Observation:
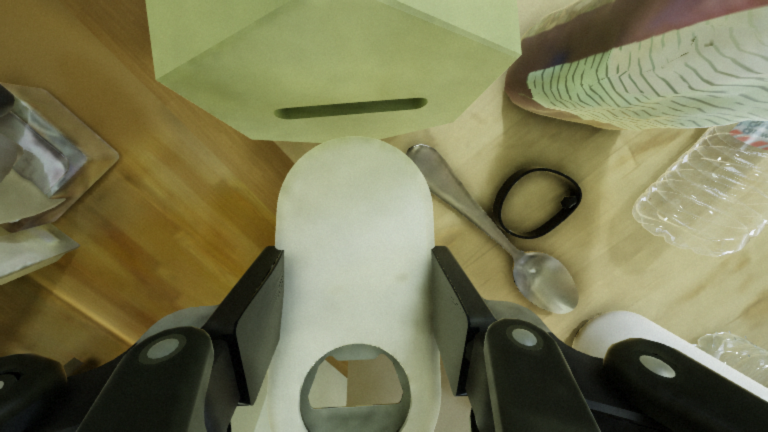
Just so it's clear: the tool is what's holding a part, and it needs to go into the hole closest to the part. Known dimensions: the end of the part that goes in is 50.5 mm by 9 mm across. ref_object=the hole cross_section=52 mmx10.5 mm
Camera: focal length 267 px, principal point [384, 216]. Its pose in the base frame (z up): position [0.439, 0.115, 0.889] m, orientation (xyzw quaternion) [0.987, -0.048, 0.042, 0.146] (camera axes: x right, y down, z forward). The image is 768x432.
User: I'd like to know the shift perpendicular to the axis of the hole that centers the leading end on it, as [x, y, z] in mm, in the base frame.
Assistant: [-0.5, 0.2, 0.6]
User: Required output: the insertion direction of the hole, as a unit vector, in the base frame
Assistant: [0.00, 0.96, -0.26]
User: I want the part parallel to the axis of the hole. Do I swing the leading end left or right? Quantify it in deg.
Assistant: left, 6 deg
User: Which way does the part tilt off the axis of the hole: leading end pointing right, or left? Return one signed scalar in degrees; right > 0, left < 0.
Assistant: 6
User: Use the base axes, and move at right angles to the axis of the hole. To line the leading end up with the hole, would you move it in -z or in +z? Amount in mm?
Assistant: +z, 0.6 mm
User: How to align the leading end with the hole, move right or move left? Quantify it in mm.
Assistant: left, 0.5 mm
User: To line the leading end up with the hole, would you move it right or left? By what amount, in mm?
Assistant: left, 0.5 mm
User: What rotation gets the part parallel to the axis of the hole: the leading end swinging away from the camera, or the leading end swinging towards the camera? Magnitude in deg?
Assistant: towards, 12 deg
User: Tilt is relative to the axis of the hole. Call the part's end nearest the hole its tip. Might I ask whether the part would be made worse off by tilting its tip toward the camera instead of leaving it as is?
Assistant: No
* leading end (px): [357, 137]
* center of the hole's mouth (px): [352, 108]
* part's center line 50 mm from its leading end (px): [356, 288]
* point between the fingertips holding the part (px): [358, 268]
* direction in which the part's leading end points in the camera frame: [-0.02, -0.98, 0.18]
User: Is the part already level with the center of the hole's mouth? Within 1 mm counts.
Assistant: no
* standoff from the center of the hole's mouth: 9.7 mm
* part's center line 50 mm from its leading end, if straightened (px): [372, 281]
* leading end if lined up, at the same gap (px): [355, 137]
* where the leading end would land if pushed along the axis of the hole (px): [353, 109]
